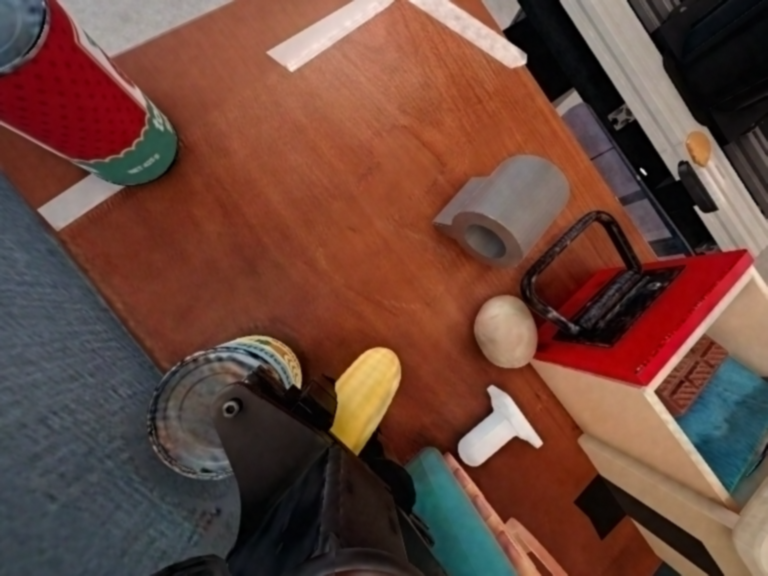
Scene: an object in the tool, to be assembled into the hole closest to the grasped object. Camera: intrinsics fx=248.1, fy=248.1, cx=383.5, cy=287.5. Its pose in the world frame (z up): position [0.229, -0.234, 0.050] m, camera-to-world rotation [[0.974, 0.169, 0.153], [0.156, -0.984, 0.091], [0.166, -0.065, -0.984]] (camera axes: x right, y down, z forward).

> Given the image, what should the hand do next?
Swing the object's rear end 4° left and 21° away from the camera, pivoting on its leading end. Shift the object 3 mm away from the camera. Then push it straight in.
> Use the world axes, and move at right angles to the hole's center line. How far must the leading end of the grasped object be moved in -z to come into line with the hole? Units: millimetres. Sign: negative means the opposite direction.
3
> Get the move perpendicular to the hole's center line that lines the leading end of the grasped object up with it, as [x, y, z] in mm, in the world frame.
[0.7, -0.4, -2.8]
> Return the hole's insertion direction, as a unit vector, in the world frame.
[0.54, 0.84, 0.00]
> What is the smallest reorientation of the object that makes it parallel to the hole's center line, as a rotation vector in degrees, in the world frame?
[18, -11, 2]
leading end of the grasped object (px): (391, 352)
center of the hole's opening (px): (483, 242)
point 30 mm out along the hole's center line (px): (457, 274)
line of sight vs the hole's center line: 59°
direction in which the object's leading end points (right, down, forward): [0.57, -0.65, 0.51]
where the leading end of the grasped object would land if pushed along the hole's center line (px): (485, 240)
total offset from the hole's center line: 3 mm
